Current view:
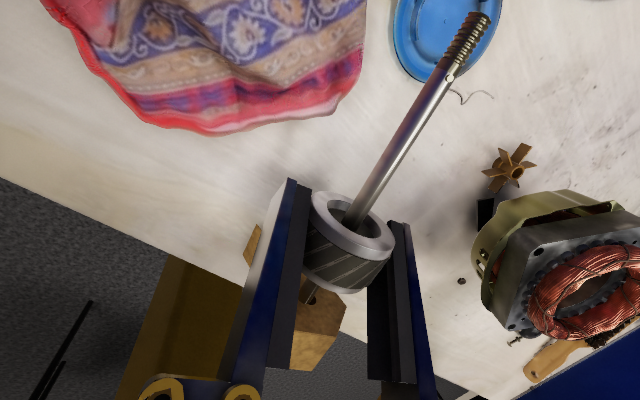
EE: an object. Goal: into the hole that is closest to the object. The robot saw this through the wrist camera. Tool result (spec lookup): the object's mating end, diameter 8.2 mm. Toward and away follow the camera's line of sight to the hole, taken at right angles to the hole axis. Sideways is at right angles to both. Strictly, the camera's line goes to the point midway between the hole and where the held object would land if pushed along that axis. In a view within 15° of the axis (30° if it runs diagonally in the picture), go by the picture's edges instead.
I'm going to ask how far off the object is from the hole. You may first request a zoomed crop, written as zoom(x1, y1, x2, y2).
zoom(250, 250, 350, 350)
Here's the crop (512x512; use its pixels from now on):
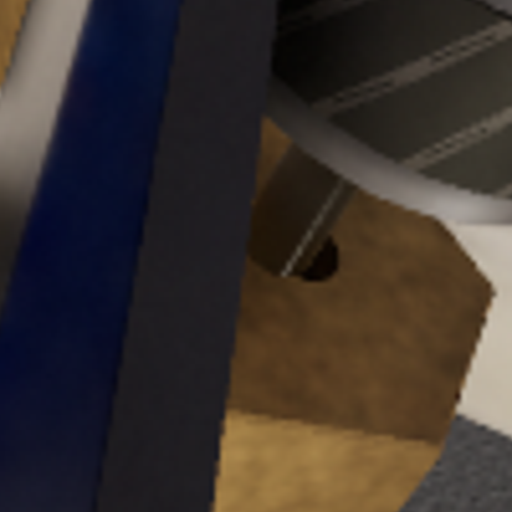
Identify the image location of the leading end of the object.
(272, 247)
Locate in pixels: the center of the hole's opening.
(302, 246)
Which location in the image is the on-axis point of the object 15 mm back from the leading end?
(336, 145)
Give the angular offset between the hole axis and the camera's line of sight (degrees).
49°
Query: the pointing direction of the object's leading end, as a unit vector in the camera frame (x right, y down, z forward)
[-0.45, 0.81, 0.38]
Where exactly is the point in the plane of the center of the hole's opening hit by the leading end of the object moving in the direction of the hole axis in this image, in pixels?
(261, 266)
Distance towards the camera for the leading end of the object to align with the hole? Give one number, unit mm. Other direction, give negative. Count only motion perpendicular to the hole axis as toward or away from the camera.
-5.9
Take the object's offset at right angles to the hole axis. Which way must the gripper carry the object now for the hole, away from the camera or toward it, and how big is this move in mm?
Away from the camera, 5.9 mm.
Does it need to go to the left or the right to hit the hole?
right
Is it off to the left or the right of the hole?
left
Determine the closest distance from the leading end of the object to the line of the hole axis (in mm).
6.5 mm
